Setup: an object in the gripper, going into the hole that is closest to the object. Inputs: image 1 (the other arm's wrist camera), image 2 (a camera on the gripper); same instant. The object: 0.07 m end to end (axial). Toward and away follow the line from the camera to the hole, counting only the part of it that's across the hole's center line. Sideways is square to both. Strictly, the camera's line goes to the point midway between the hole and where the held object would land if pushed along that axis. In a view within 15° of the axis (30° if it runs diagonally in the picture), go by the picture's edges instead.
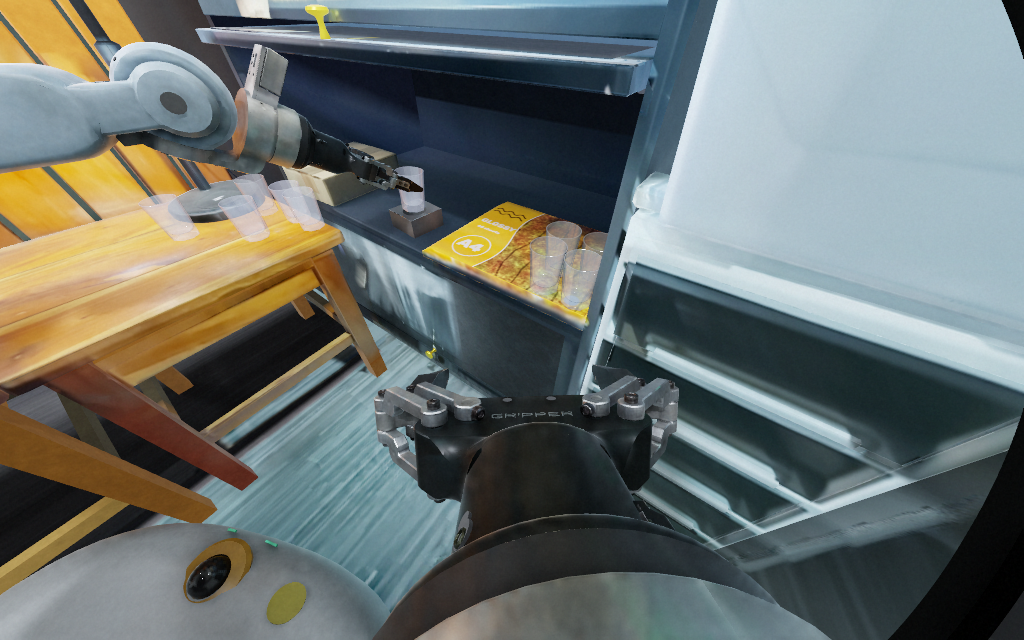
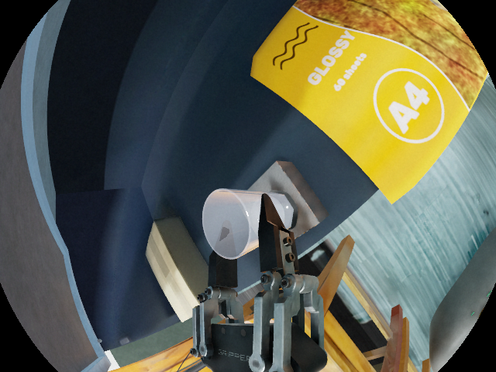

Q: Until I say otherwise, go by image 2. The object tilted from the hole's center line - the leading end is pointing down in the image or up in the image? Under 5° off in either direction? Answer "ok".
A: ok

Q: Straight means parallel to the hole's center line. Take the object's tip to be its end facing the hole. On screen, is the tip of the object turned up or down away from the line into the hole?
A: down

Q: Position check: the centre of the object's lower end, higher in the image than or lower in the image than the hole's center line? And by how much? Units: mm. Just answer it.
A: 0.0 mm
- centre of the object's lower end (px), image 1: [414, 208]
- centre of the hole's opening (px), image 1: [414, 210]
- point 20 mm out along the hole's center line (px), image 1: [412, 200]
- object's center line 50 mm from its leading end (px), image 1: [410, 182]
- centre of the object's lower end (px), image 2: [275, 213]
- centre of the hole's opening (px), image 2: [277, 212]
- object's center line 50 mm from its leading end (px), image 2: [241, 220]
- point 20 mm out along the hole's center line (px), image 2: [266, 216]
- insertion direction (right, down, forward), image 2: [0.64, -0.07, 0.77]
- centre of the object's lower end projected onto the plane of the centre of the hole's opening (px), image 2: [277, 212]
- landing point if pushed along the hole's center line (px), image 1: [414, 210]
